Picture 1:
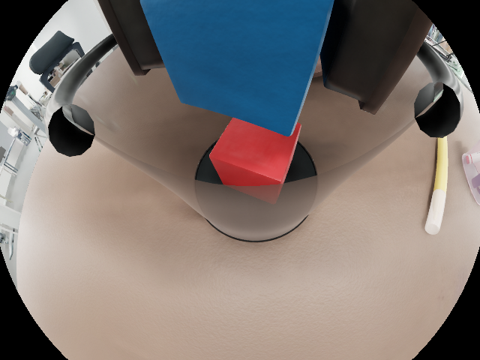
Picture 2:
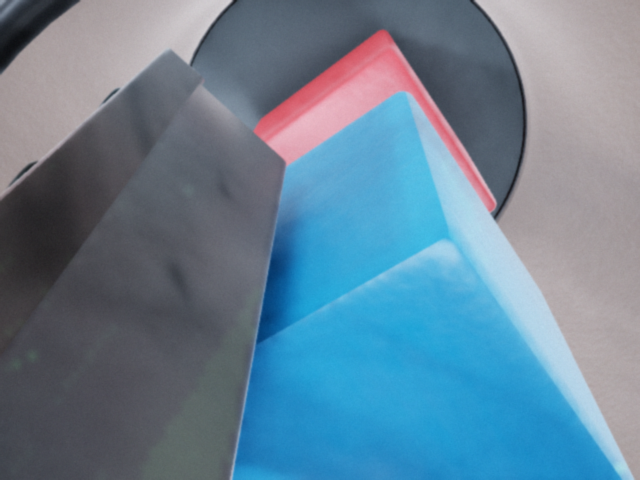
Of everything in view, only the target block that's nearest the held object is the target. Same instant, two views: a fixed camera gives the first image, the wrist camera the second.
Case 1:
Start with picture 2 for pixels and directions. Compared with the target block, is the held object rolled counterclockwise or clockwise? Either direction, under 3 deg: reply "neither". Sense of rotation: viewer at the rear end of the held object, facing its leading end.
neither
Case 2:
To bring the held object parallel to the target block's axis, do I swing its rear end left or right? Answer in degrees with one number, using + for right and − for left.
-1.0
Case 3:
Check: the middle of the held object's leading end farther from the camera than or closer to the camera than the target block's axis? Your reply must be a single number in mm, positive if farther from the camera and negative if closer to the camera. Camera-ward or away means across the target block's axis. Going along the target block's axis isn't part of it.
+0.3
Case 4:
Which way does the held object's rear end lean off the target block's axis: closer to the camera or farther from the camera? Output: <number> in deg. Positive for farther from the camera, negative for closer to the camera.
+5.7
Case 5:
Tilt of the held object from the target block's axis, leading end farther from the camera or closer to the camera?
Closer
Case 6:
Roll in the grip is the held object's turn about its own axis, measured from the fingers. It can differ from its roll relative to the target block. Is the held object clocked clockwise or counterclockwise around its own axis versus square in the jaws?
Clockwise
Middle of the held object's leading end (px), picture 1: (253, 82)
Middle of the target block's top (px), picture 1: (257, 137)
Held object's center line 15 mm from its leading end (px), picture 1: (253, 42)
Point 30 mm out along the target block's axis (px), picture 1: (254, 82)
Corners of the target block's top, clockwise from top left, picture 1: (239, 105), (302, 122), (281, 182), (207, 156)
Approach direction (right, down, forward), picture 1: [0.11, 0.41, 0.91]
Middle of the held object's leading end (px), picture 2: (363, 264)
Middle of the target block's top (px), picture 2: (365, 187)
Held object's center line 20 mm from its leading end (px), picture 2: (368, 364)
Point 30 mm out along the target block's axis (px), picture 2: (368, 260)
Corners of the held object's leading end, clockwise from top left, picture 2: (178, 235), (405, 82), (542, 292), (331, 399)
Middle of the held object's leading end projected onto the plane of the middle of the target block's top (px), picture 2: (361, 188)
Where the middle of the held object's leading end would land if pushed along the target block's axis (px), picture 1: (256, 138)
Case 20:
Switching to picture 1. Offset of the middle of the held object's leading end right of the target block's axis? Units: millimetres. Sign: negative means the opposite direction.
-0.4
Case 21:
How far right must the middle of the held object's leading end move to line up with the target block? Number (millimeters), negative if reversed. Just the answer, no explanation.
+0.4
